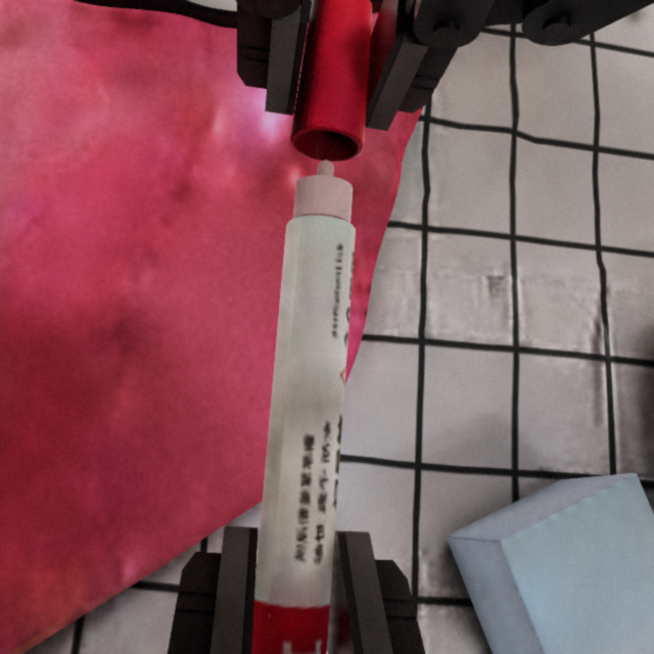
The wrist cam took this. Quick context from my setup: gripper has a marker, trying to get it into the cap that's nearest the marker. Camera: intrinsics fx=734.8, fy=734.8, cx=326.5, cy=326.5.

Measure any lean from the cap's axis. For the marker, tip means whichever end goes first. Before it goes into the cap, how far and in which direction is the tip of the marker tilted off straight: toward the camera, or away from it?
2° toward the camera
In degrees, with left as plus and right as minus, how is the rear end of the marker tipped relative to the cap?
-2°
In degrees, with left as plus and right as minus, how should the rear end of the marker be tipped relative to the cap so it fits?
+2°
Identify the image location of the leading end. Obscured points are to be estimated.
(326, 160)
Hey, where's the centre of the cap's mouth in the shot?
(326, 145)
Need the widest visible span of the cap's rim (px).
63
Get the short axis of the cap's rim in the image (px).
29
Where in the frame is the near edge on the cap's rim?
(328, 130)
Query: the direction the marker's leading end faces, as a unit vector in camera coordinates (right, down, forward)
[0.07, -0.98, 0.19]
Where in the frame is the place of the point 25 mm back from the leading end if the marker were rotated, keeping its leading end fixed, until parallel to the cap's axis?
(314, 267)
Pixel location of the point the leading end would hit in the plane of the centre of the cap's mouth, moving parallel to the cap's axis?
(327, 145)
